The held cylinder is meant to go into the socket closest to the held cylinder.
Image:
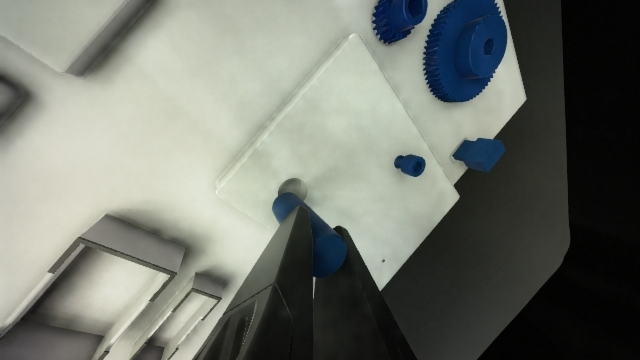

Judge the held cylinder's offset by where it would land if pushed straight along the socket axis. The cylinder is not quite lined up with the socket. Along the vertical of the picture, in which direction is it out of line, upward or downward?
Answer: Downward
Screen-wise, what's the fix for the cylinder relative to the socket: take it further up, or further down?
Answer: Take it further up on the screen.
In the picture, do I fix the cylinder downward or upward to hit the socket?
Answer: Fix it upward in the picture.
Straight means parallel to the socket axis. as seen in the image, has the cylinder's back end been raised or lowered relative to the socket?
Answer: it's been raised.
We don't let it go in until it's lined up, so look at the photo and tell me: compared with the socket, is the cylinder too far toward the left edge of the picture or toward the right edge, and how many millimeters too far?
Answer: Toward the left edge, 4.6 mm
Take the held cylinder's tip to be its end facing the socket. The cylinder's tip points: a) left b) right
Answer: a
